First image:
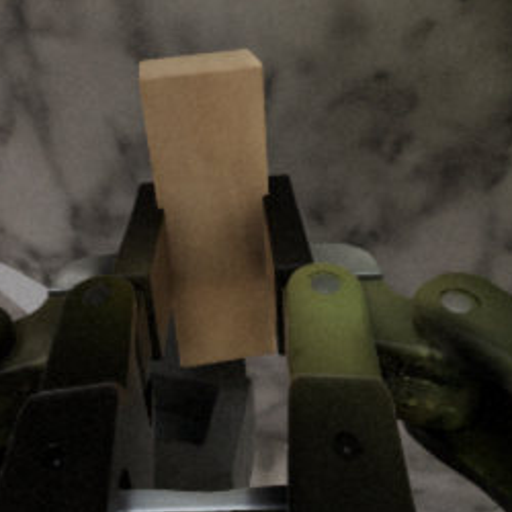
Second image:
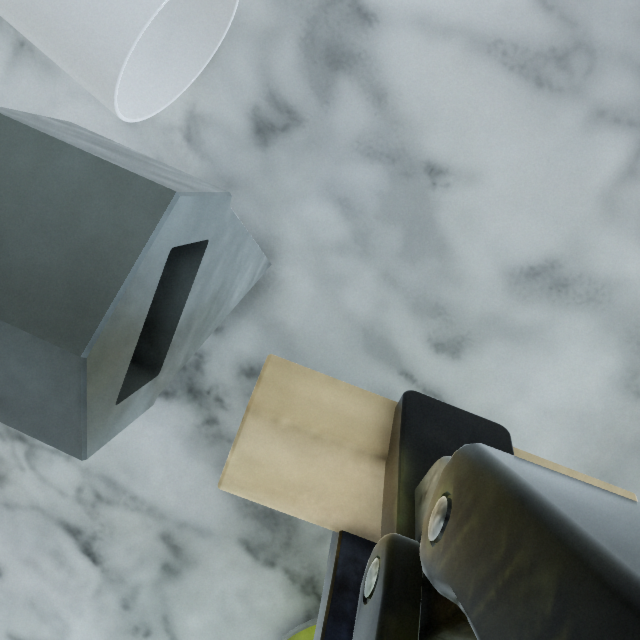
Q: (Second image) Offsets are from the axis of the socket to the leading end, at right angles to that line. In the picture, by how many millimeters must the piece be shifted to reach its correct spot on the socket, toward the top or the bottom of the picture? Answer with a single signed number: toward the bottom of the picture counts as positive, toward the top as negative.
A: -11 mm
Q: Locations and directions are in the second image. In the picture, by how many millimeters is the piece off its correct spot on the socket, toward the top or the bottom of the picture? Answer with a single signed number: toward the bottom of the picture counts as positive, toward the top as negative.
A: +11 mm
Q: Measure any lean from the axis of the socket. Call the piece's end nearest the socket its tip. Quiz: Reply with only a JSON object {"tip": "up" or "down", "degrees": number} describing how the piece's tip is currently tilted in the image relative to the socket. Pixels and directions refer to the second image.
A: {"tip": "down", "degrees": 4}
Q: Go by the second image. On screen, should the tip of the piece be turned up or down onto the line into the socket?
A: up
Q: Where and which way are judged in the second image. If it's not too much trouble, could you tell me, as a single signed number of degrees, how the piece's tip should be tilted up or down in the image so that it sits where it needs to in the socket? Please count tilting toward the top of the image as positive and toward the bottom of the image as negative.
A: +4°
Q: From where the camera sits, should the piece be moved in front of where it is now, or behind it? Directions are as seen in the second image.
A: in front
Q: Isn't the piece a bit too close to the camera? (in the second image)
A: No
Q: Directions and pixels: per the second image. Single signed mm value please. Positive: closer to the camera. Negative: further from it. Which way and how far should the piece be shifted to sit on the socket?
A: 16
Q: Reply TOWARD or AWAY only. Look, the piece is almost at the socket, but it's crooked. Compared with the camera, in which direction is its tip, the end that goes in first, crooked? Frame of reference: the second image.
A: TOWARD
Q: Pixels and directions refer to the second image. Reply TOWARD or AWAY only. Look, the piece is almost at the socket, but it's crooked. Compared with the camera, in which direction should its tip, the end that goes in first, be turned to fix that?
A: AWAY
